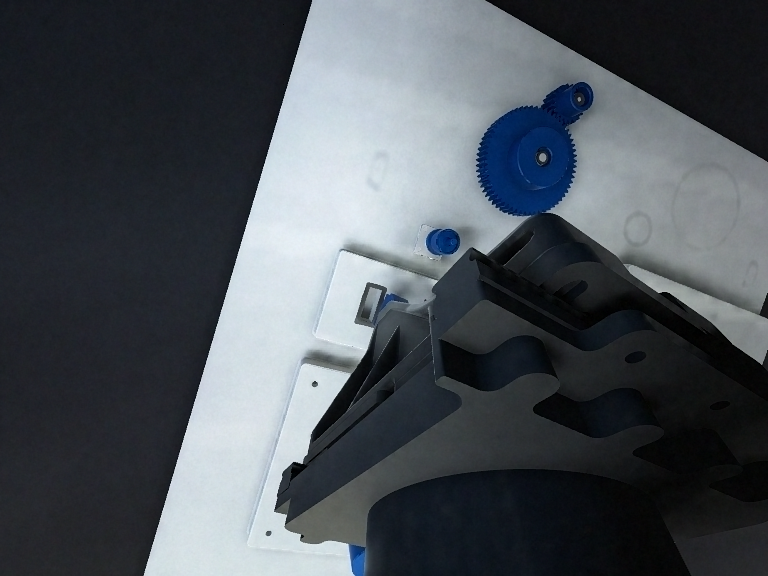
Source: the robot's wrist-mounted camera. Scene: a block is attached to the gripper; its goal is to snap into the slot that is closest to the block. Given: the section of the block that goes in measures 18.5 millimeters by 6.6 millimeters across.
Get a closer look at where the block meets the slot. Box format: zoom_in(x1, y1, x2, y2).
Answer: zoom_in(330, 260, 430, 360)
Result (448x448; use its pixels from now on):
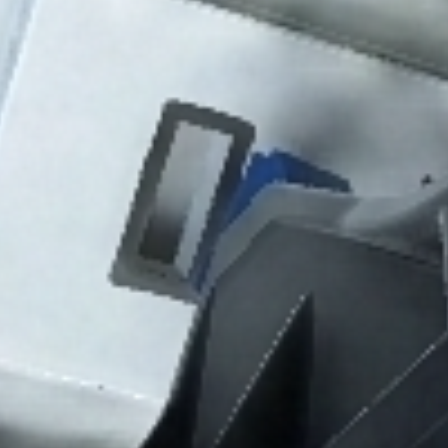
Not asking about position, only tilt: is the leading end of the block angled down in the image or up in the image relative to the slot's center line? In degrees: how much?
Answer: Can't tell exactly from this view: somewhere between 14° up and 15° down. A closer look or another angle would help.
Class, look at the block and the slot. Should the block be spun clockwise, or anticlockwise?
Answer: anticlockwise
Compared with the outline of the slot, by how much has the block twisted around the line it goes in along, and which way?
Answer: Clockwise, 7°.
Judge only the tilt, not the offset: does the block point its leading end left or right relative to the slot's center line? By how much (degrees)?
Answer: Unclear from this view: probably between 29° left and 0°. I'd look again from closer, or from another side.
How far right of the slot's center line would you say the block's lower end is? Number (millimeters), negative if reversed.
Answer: 6.9
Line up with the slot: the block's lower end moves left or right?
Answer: left
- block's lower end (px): [246, 228]
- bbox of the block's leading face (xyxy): [192, 149, 300, 306]
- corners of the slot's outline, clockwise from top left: [178, 119], [234, 136], [188, 283], [132, 268]
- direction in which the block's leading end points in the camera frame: [-0.29, -0.14, 0.95]
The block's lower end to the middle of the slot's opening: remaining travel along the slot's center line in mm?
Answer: Hard to tell from nearly end-on: probably 0 to 8 mm. A look from the side would help.
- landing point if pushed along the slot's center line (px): [237, 221]
